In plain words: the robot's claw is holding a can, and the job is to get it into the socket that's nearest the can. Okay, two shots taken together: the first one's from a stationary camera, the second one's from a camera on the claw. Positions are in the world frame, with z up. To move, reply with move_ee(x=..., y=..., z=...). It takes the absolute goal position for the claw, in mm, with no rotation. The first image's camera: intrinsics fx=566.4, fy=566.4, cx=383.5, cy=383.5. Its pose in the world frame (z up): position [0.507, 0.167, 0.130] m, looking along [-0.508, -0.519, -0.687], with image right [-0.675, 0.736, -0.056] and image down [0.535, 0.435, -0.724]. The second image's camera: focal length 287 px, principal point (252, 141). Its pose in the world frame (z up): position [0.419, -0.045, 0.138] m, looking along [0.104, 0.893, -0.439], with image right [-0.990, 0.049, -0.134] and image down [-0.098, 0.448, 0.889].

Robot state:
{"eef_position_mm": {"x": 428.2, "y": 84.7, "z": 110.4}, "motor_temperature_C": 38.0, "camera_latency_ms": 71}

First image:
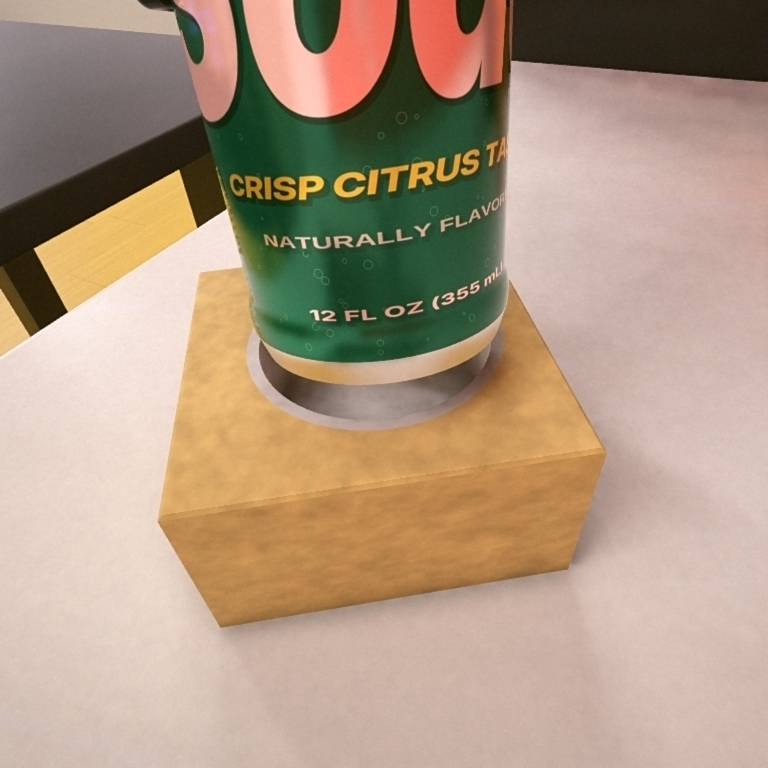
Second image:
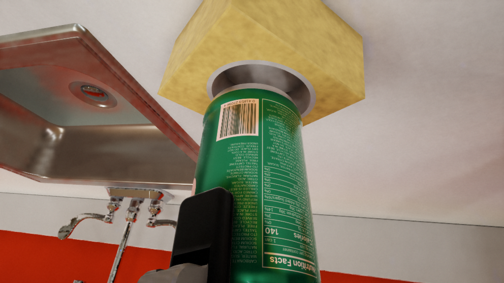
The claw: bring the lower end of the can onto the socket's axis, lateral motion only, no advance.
move_ee(x=424.7, y=78.1, z=110.4)
